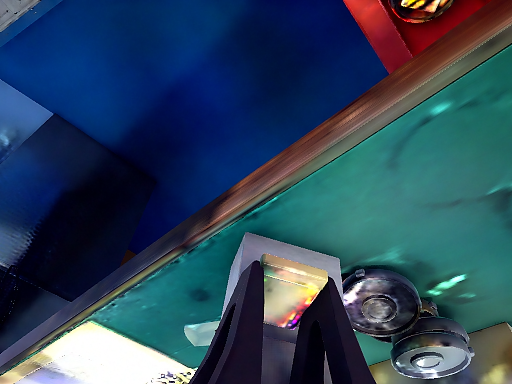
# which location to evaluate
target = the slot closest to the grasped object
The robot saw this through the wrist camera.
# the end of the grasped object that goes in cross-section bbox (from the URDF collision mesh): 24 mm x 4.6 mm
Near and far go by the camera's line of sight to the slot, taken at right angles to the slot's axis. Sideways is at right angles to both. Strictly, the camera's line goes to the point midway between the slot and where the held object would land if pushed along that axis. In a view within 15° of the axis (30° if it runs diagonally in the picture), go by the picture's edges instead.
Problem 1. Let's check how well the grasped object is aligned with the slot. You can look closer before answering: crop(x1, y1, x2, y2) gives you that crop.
crop(130, 174, 340, 384)
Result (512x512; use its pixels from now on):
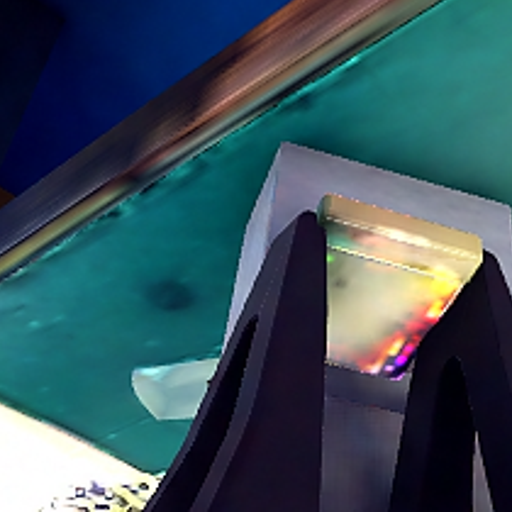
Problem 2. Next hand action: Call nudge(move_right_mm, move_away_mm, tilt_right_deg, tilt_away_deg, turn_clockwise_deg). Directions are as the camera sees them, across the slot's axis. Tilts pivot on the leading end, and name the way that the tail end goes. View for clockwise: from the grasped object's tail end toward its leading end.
nudge(9.8, 8.7, 1, -3, 0)
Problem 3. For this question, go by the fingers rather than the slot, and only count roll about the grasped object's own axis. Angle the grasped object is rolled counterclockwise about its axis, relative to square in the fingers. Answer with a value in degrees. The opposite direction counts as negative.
-4
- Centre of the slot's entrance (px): (380, 386)
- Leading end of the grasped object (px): (331, 353)
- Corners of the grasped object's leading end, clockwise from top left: (262, 323), (399, 359), (399, 384), (258, 347)
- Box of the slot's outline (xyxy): [304, 347, 453, 426]
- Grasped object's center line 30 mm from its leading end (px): (396, 238)
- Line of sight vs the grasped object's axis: 37°
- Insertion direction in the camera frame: [-0.29, 0.72, 0.63]
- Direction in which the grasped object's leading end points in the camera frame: [-0.29, 0.76, 0.58]
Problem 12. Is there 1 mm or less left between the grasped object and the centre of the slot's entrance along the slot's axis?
No
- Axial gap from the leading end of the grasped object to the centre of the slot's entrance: 11.6 mm
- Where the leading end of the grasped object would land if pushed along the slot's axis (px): (310, 387)
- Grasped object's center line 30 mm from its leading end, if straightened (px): (396, 248)
